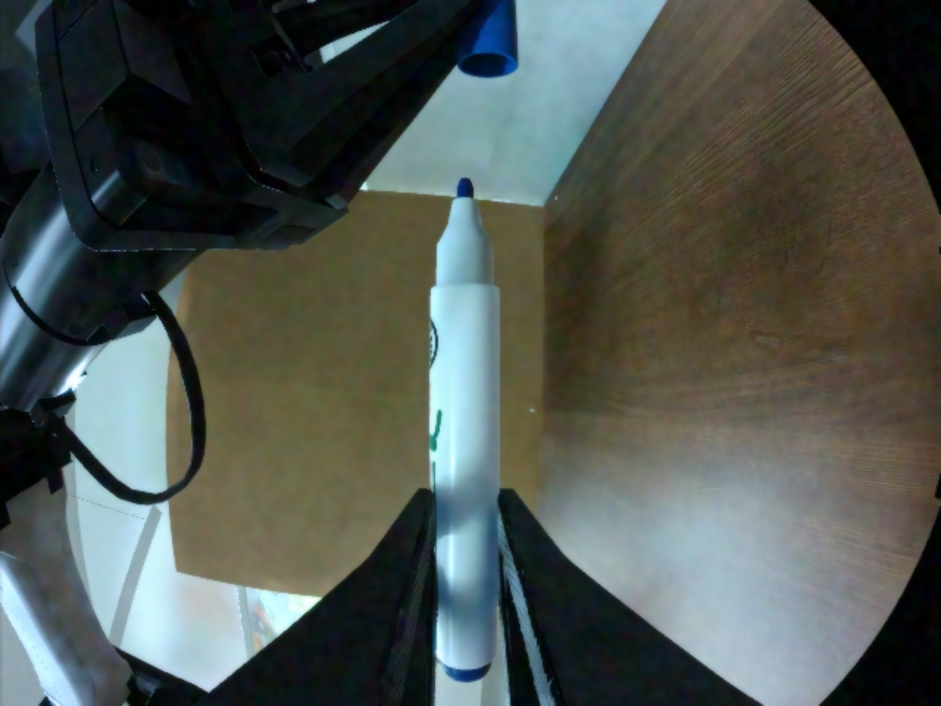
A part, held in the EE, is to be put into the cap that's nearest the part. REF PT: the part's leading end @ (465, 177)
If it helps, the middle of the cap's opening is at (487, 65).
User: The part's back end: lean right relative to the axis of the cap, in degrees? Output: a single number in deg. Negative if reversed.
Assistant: 1
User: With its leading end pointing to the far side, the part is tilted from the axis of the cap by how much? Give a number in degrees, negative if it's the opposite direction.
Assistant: 13
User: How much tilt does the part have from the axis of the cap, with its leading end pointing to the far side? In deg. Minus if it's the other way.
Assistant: 13
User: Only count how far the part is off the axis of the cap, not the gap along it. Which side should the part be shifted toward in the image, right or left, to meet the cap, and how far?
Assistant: Right, 5.3 mm
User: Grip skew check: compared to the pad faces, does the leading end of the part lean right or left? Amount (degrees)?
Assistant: 0 degrees
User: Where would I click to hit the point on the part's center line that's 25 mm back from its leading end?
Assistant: (464, 278)
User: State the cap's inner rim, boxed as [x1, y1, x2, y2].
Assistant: [460, 53, 514, 76]
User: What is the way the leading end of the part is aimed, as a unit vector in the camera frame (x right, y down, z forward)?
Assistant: [0.00, -1.00, 0.02]
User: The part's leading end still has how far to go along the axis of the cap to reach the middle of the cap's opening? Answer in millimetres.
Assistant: 30.7 mm
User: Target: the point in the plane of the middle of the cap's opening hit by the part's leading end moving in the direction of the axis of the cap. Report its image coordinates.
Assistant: (466, 65)
